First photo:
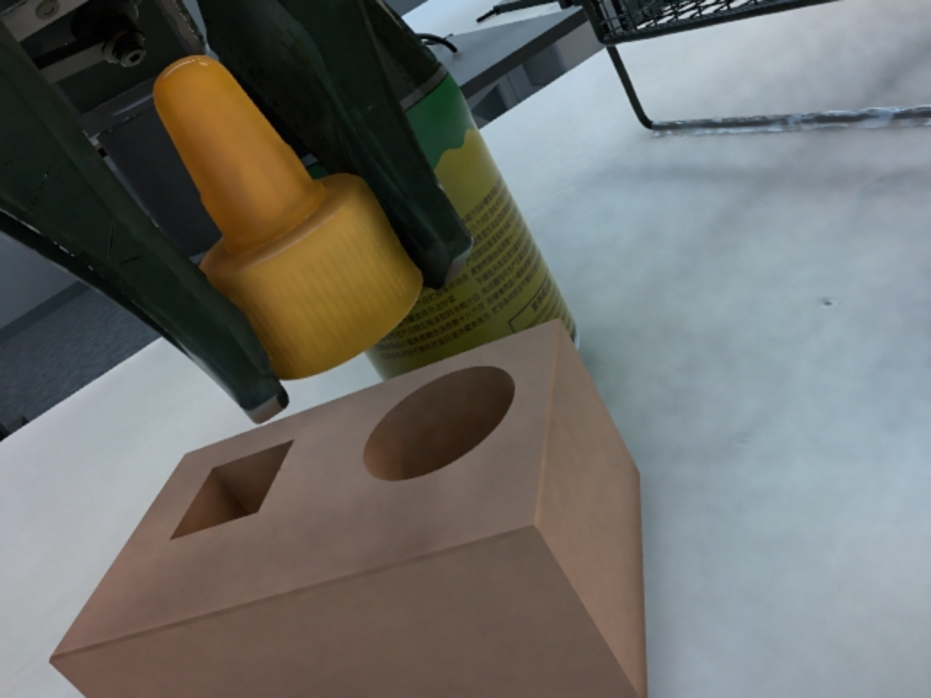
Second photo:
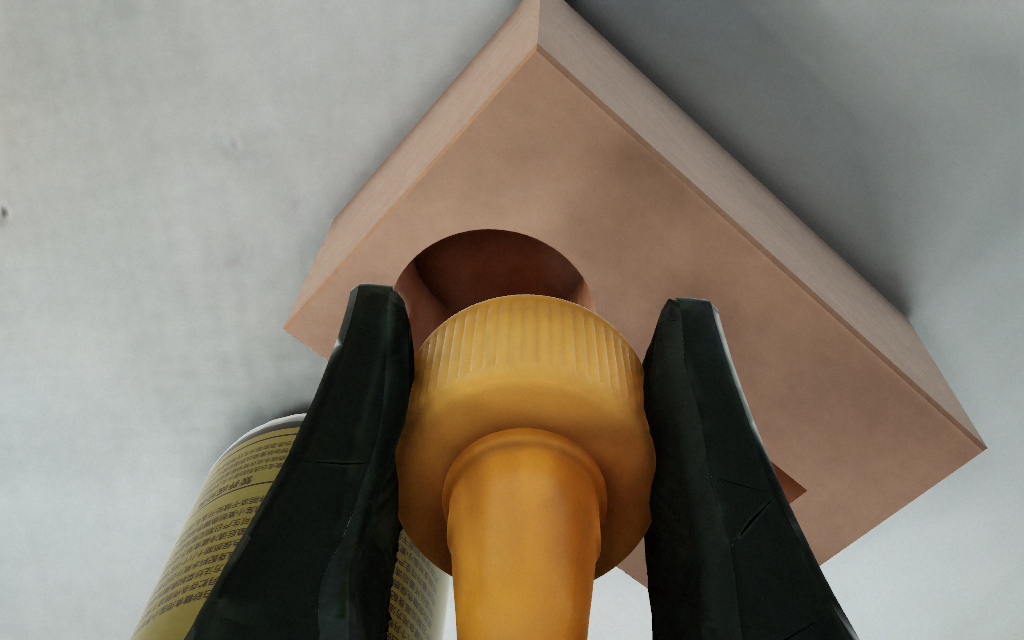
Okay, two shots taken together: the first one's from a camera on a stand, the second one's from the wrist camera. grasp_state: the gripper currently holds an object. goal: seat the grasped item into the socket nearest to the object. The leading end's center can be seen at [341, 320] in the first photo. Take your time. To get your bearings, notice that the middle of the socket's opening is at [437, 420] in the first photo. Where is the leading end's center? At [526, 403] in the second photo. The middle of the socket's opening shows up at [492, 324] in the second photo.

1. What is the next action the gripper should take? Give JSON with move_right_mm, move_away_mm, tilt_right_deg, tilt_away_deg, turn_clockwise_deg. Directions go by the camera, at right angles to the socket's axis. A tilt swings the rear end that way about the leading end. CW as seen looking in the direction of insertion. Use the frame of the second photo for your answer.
{"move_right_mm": -5.6, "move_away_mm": 5.4, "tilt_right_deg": -1, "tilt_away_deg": 4, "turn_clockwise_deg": 0}
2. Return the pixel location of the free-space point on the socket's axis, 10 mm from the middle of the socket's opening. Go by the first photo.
[411, 378]
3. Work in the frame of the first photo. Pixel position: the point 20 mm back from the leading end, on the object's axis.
[276, 219]
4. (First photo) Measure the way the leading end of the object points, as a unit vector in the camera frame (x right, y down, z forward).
[0.44, 0.76, 0.48]
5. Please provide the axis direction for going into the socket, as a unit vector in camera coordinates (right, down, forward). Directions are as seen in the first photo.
[0.46, 0.78, 0.42]
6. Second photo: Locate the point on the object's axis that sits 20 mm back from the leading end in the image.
[524, 497]
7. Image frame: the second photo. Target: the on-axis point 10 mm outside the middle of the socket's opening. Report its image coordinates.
[488, 358]
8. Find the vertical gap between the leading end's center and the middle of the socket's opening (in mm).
28.7
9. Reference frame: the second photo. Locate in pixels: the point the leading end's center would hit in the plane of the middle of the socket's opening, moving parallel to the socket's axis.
[531, 296]
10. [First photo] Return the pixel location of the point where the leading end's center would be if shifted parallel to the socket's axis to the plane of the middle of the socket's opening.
[424, 447]
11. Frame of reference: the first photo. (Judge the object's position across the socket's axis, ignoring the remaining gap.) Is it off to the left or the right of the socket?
left
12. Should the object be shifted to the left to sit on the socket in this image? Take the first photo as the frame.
No
